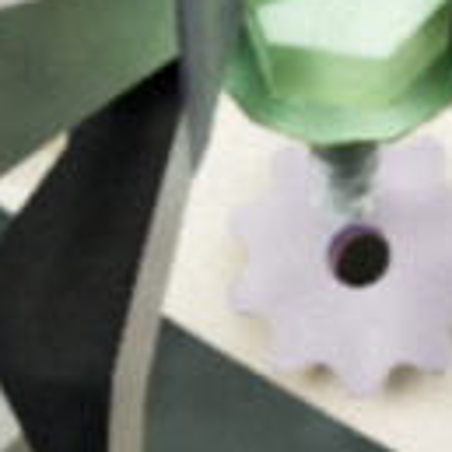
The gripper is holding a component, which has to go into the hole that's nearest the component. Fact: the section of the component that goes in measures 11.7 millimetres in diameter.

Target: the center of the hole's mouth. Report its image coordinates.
(358, 255)
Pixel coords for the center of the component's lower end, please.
(340, 199)
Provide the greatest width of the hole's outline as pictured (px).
64 px
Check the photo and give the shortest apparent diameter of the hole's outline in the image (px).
62 px
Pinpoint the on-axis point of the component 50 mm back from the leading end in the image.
(340, 16)
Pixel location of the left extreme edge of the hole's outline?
(326, 256)
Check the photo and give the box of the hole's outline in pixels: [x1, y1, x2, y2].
[326, 224, 390, 287]
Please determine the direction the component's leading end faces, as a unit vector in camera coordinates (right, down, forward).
[0.04, 0.58, 0.82]
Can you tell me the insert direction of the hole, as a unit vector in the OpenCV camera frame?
[0.19, 0.34, 0.92]
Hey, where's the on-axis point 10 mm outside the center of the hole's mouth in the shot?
(351, 247)
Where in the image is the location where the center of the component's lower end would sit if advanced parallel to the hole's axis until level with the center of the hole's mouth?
(347, 209)
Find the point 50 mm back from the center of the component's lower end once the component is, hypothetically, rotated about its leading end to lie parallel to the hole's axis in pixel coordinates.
(281, 109)
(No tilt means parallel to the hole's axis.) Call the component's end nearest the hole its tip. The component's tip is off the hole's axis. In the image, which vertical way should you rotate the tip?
Up
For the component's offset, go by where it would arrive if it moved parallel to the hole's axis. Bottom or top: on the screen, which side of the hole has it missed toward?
top
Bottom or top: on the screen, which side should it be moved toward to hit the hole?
bottom
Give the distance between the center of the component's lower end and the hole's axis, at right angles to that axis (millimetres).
9.1 mm
